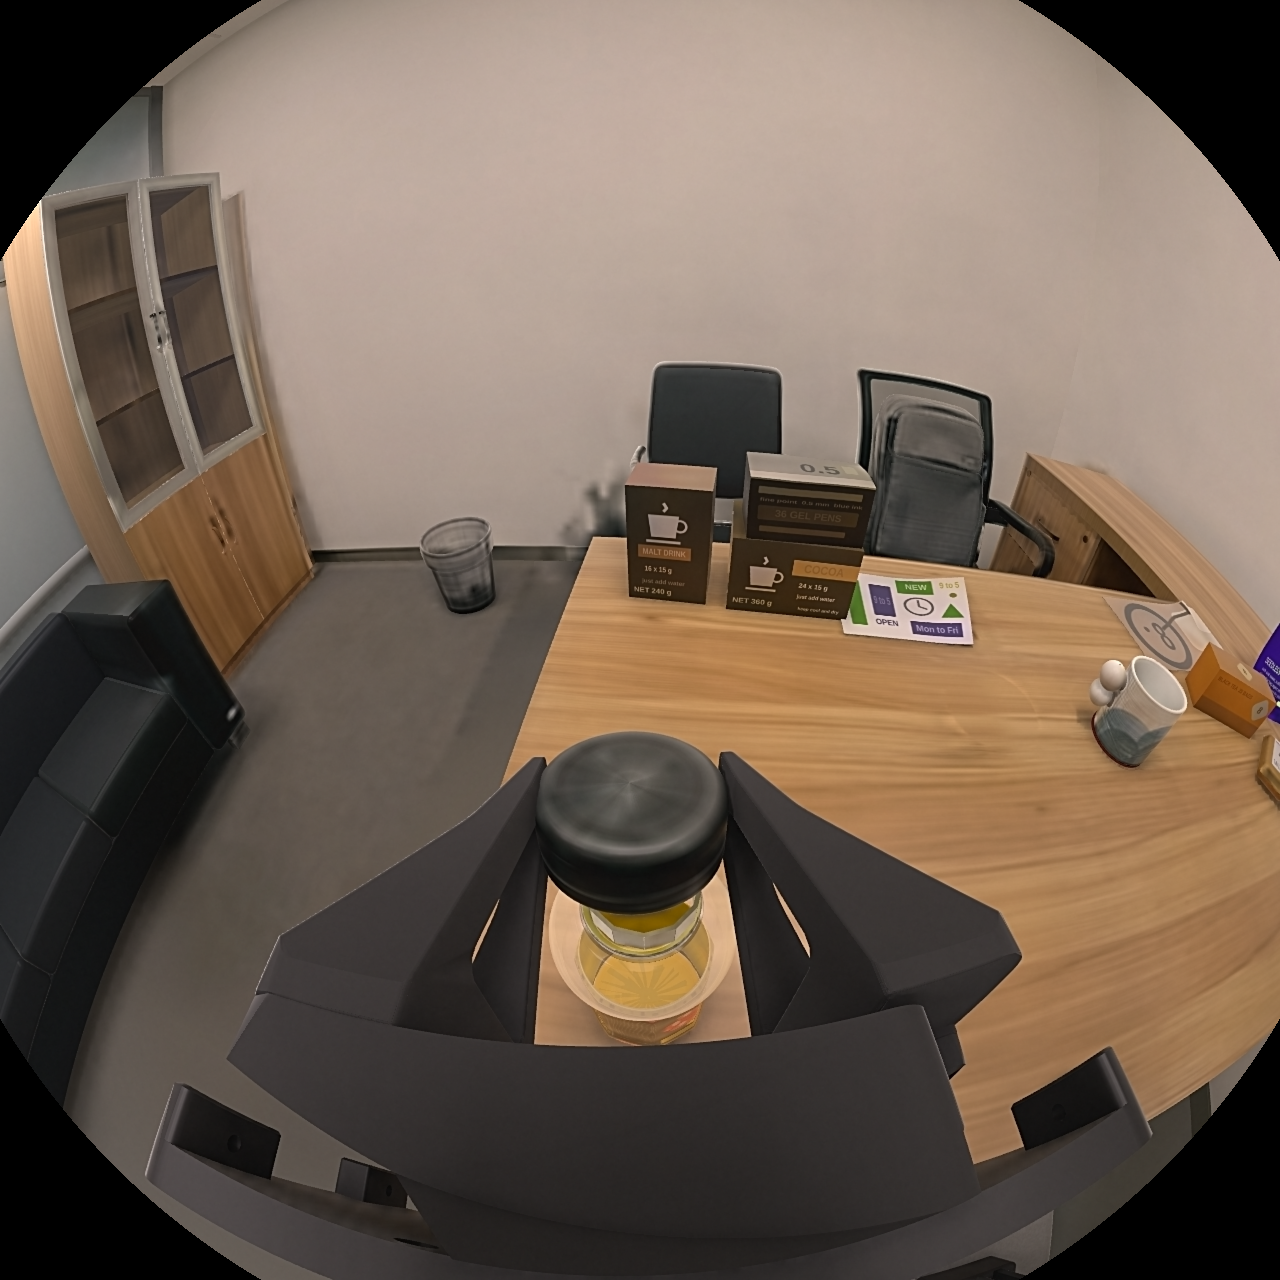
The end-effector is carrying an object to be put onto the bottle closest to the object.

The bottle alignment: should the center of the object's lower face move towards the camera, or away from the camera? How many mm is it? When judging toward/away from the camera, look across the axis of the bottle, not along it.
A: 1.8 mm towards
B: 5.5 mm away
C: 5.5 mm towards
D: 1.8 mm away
B
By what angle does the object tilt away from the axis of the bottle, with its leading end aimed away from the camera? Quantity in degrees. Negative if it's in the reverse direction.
-14
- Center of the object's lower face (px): [632, 840]
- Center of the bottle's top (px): [643, 880]
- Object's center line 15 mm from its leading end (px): [629, 793]
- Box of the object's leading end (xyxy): [541, 779, 723, 916]
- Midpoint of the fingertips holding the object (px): [633, 775]
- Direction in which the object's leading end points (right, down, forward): [0.02, 0.89, 0.45]
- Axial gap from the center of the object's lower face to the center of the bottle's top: 38.7 mm
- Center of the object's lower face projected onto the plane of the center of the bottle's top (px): [636, 898]
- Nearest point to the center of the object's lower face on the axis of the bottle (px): [640, 819]
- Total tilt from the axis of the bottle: 14 degrees
